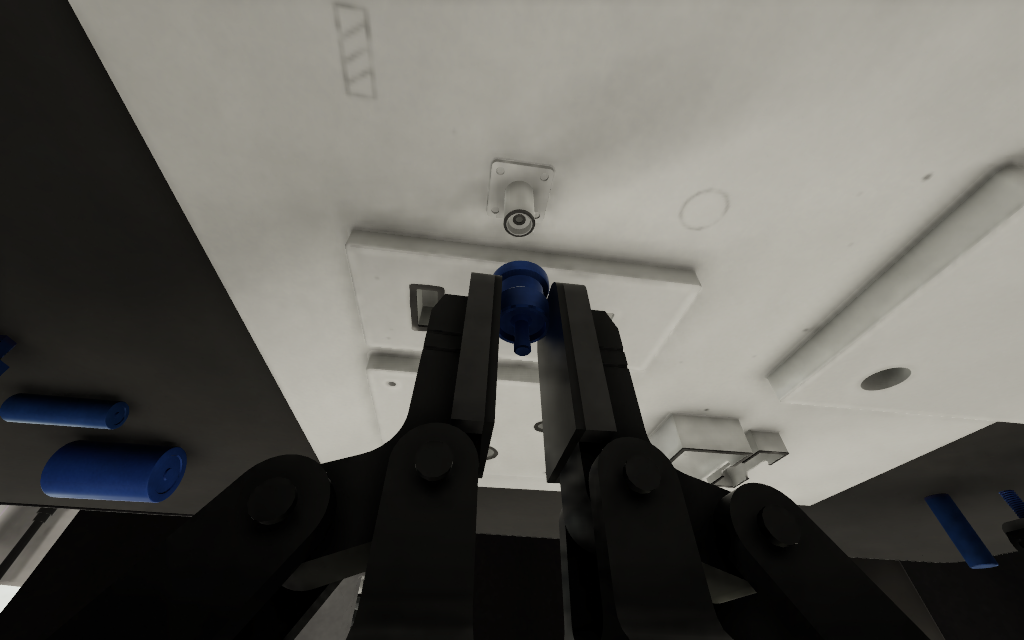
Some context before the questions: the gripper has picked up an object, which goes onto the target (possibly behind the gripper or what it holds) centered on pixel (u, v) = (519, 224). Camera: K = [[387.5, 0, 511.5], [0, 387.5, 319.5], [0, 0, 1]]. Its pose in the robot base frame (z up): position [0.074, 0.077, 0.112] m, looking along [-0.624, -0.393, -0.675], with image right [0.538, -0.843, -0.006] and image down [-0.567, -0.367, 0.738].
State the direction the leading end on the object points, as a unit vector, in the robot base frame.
[-0.02, -0.01, -1.00]
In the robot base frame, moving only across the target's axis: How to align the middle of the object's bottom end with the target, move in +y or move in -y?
+y
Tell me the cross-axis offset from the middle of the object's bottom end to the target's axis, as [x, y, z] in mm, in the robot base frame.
[6.0, 4.0, 0.0]
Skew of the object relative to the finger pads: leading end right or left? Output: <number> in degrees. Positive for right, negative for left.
0
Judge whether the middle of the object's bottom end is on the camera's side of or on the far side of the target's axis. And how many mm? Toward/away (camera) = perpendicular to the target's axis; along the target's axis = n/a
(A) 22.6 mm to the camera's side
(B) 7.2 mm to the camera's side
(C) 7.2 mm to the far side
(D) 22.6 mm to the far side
C
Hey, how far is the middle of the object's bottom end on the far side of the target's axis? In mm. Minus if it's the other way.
7.2
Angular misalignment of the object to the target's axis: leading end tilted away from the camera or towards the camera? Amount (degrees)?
Away, 1°
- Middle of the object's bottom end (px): [520, 282]
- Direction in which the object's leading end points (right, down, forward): [0.00, -0.72, 0.69]
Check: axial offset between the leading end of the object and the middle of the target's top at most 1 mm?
No
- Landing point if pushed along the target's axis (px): [519, 246]
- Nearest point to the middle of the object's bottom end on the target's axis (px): [519, 259]
